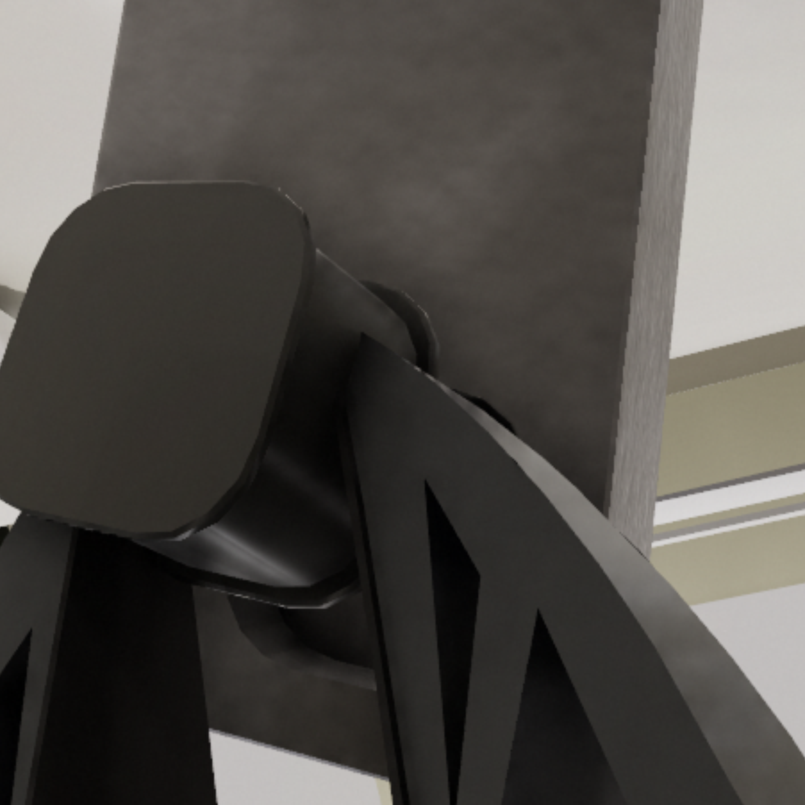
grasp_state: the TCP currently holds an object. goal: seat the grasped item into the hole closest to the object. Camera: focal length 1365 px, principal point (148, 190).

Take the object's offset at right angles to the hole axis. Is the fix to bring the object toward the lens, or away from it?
Away from the lens, 1.4 mm.

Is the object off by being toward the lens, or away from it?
Toward the lens, 1.4 mm.

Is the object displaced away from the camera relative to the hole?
No

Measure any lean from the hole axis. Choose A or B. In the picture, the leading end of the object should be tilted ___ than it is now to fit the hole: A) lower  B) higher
B

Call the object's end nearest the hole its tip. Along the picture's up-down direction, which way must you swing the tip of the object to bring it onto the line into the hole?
Upward

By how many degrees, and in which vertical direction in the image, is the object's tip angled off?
14.5° down

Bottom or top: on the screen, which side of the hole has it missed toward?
top

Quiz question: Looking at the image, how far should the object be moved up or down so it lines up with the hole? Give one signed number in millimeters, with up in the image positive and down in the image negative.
-7.6 mm

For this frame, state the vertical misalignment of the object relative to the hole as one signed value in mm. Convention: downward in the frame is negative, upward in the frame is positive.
+7.6 mm

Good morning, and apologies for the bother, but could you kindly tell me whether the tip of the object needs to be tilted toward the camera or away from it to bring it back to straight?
Away

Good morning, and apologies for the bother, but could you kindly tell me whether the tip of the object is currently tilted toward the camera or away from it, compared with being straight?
Toward

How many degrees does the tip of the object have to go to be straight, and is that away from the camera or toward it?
13.2°, away from the camera
